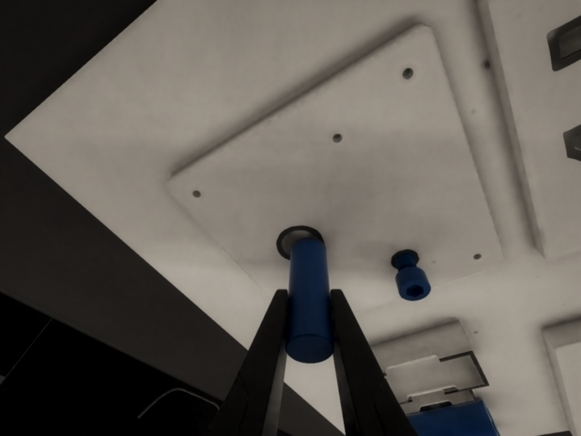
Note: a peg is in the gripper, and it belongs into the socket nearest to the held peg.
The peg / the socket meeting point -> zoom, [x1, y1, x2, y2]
[230, 210, 410, 390]
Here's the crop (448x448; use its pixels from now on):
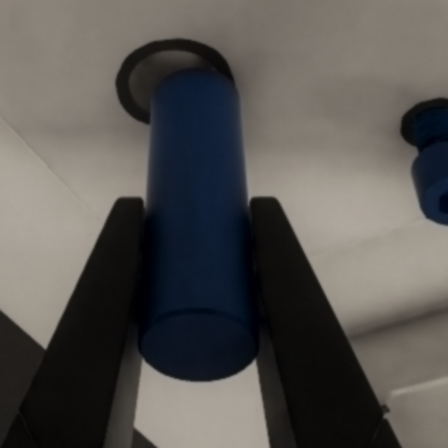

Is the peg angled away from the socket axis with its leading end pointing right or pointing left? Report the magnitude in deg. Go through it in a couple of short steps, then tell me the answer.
Leading end at (195, 100)
30 mm back along its center line: (197, 229)
If it were straight, that would be at (195, 231)
The difference has a component of 1.5 px right
At about 6.58 px/mm, that's 1.5 / 6.58 = 0.2 mm
Its rear end leans asin(0.2 / 30) = 0° that way
=> 0°

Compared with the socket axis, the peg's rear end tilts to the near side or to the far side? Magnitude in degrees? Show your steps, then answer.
Leading end at (195, 100)
30 mm back along its center line: (197, 229)
If it were straight, that would be at (195, 231)
The difference has a component of 2.2 px to the near side
At about 4.37 px/mm, that's 2.2 / 4.37 = 0.5 mm
Its rear end leans asin(0.5 / 30) = 1° that way, so its leading end points to the far side
=> 1° to the near side

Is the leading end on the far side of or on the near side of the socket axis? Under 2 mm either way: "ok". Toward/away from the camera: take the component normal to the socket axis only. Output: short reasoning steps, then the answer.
Leading end at (195, 100), socket at (174, 87)
Gap along the axis ≈ 1.9 mm
Pushed straight in, it lands at (195, 93)
Its miss has a component of 6.1 px to the far side
Scale that way ≈ 4.15 px/mm
Offset = 6.1 / 4.15 = 1.5 mm
=> ok
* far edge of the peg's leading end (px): (194, 133)
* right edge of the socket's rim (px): (221, 88)
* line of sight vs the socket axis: 40°
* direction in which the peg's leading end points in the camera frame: [0.04, -0.56, 0.82]
